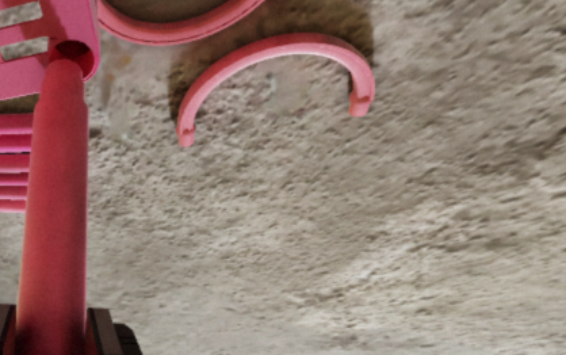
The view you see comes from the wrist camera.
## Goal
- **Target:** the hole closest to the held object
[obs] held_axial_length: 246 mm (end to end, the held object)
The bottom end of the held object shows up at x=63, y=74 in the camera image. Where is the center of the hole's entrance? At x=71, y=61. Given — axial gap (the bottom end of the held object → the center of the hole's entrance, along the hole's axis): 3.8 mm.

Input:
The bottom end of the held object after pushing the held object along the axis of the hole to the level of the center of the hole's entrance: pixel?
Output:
x=63, y=70
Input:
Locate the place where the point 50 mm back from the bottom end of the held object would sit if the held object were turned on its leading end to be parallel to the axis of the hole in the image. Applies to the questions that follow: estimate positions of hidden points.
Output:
x=58, y=144
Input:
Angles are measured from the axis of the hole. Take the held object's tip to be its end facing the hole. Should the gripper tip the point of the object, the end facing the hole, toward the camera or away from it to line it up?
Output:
Away from it
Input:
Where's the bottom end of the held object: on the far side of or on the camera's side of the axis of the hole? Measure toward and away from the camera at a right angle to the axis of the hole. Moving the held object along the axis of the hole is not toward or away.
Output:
far side
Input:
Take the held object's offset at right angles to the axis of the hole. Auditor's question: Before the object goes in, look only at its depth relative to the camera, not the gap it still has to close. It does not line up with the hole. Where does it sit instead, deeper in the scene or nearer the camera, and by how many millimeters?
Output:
Deeper in the scene, 5 mm
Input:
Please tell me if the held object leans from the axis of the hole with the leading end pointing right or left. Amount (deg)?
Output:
left, 1°
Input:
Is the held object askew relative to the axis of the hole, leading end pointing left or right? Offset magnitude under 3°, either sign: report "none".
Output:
none
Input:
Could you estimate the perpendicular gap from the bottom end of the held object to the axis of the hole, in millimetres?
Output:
6 mm
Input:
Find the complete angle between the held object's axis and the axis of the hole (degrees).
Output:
9°
